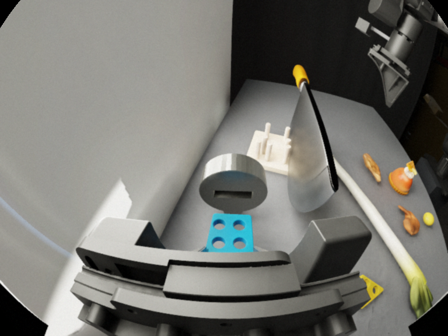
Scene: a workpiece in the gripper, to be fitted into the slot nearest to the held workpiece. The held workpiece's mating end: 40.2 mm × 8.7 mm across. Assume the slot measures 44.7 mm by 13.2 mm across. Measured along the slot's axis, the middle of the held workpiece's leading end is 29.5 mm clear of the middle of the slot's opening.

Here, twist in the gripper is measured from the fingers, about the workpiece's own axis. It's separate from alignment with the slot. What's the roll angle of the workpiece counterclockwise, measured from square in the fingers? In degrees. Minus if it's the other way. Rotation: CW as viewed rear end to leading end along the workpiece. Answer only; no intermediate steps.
0
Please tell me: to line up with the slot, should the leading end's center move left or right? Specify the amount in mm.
Right, 0.3 mm
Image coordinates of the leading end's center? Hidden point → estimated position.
(231, 216)
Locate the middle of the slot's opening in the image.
(233, 194)
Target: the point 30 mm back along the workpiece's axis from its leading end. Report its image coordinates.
(230, 241)
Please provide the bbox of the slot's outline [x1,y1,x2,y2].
[213, 190, 253, 198]
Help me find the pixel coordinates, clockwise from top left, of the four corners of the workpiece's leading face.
(213, 212), (250, 214), (249, 218), (214, 217)
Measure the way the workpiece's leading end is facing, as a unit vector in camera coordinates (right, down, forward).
[0.06, -0.64, 0.77]
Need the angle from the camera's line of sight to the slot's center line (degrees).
53 degrees
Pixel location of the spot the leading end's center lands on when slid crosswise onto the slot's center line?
(232, 217)
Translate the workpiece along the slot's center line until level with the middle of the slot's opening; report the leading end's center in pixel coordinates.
(232, 193)
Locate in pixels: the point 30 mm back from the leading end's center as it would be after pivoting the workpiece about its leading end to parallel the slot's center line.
(230, 243)
